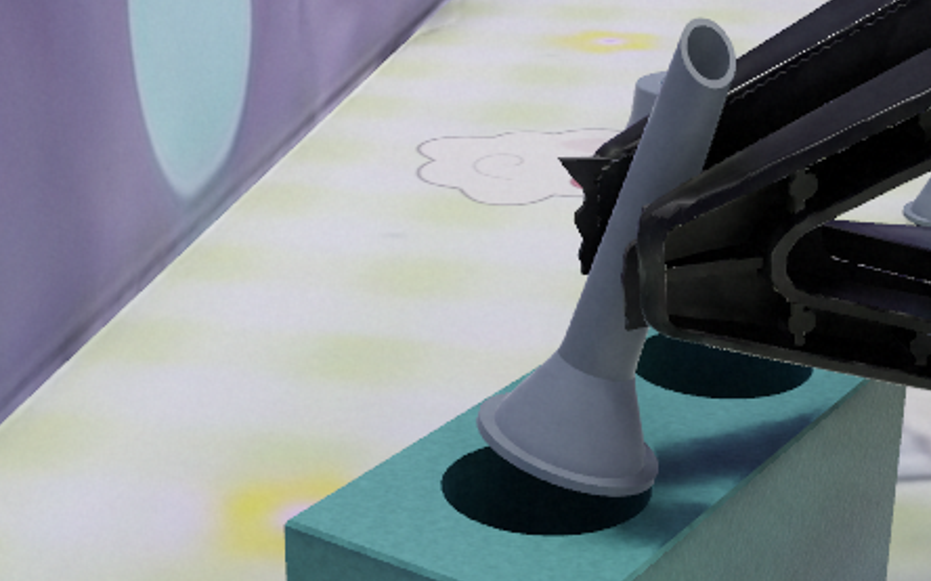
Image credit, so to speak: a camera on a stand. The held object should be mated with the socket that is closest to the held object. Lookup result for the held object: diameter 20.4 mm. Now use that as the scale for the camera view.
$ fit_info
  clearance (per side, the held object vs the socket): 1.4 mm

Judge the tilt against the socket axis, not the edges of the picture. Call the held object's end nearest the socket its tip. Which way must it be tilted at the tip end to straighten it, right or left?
right
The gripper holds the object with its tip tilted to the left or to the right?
The tip is tilted to the left.
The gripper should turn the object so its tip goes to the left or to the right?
So the tip goes to the right.
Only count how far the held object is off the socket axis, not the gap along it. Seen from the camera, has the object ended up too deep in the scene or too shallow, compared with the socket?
Too shallow
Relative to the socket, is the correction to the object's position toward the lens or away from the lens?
Away from the lens
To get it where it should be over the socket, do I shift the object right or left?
left
